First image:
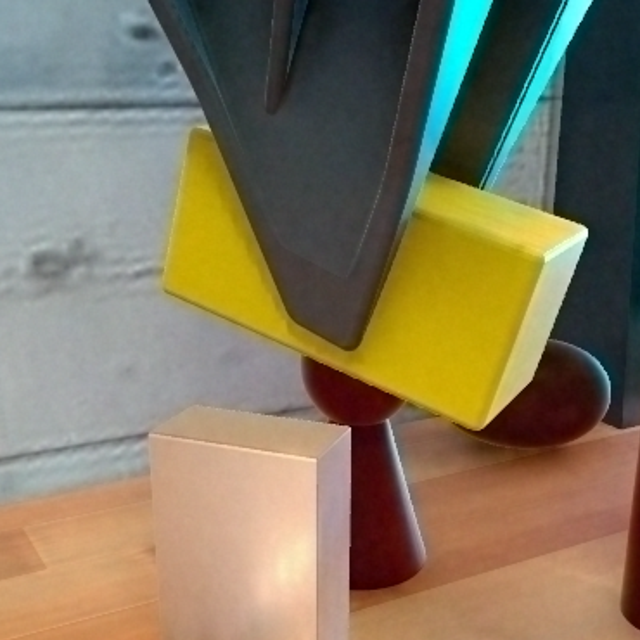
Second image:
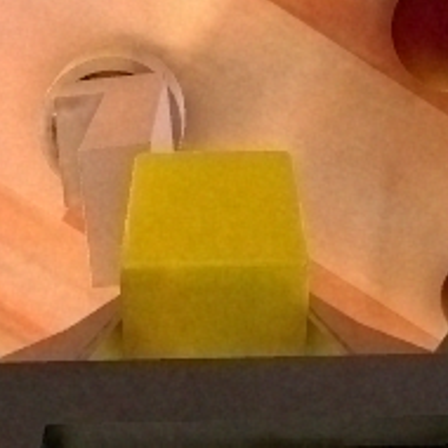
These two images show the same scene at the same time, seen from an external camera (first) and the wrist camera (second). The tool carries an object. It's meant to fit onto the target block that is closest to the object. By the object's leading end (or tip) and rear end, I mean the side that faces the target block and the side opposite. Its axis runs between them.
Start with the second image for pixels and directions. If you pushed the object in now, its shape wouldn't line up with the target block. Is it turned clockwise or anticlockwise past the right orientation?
It's turned clockwise past it.
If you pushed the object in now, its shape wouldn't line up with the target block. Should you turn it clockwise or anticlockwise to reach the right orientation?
Turn it anticlockwise.
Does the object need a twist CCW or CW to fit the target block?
It needs a 6° twist CCW.
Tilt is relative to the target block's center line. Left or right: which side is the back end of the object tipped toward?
Right
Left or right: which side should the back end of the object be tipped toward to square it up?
Left
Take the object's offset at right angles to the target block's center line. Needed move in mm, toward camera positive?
5.4 mm
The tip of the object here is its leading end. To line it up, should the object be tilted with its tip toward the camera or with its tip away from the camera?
Tilt it 16° with its tip away from the camera.
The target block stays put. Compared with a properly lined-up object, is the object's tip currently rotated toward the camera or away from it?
The tip is rotated 16° toward the camera.
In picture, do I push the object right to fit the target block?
No
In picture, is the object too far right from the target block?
Yes
